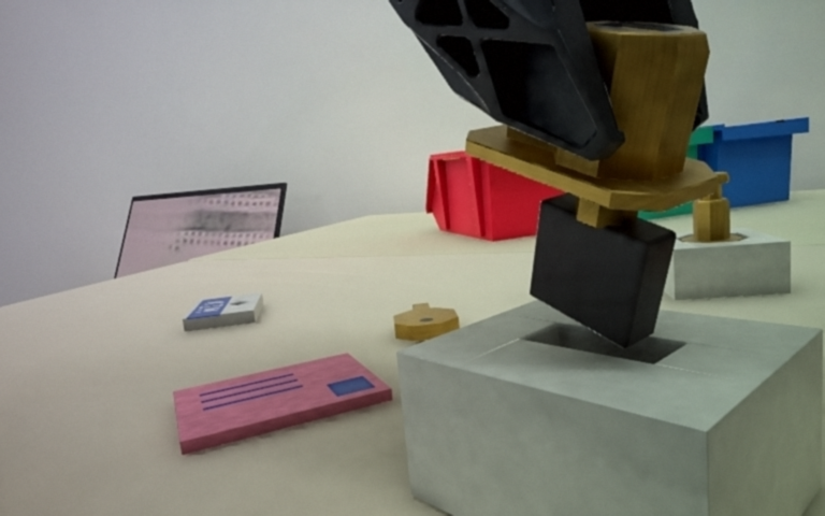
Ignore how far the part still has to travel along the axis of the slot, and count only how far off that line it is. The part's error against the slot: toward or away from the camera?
Away

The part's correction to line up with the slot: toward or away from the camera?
Toward

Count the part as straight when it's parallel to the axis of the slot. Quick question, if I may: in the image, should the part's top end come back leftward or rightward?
It should come back 11° leftward.

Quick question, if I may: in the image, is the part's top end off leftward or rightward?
It is off 11° rightward.

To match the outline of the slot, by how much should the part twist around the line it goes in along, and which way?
Anticlockwise, 7°.

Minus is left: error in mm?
-2.1 mm

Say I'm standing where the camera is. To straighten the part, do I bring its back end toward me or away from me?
Away

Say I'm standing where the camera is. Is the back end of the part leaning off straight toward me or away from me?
Toward
